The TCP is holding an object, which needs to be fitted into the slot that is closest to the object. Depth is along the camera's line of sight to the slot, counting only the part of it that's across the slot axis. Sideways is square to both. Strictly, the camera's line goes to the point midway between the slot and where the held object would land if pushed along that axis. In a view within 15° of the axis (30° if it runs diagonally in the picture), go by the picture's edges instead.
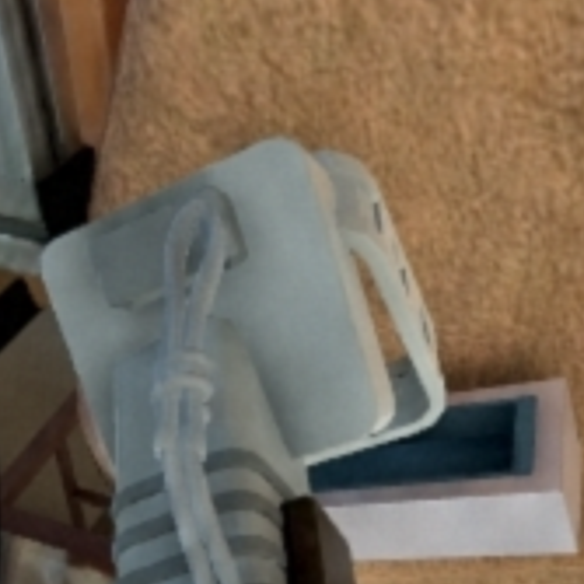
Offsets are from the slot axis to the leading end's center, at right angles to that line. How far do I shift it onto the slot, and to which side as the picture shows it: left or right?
14.6 mm to the right
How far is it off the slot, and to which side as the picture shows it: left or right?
14.6 mm to the left
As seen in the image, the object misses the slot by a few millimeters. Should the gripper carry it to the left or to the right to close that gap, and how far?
To the right, 14.6 mm
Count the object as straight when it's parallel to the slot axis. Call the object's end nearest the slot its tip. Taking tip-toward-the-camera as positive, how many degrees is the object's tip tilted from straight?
-5 degrees
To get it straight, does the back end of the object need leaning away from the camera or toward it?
Away from the camera
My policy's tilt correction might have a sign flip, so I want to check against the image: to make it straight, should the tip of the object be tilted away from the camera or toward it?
The tip should be tilted toward the camera.
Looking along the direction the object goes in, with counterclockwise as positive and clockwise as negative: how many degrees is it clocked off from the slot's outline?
13°
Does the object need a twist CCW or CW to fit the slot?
It needs a 13° twist CW.
